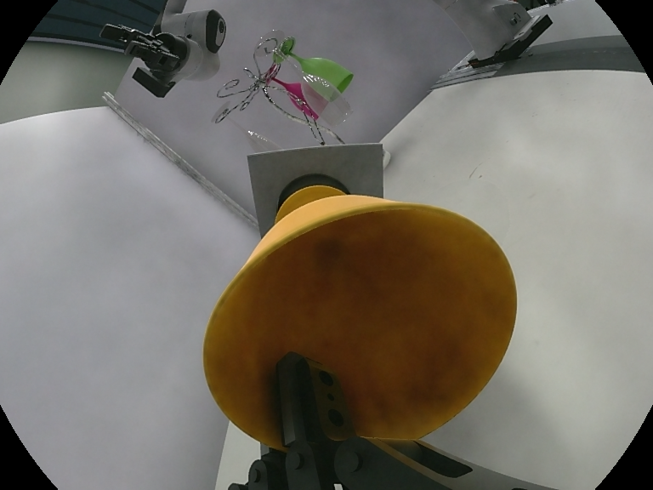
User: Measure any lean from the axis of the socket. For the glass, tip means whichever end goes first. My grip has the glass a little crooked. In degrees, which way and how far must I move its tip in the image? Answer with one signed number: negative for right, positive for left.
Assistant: -5°
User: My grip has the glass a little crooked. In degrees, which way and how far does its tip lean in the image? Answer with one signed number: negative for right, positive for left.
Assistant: 5°
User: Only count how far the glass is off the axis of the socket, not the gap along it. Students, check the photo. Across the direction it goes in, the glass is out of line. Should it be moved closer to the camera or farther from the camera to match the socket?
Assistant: Closer
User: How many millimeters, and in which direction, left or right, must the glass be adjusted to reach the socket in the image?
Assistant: 4 mm, left
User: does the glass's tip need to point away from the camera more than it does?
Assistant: no
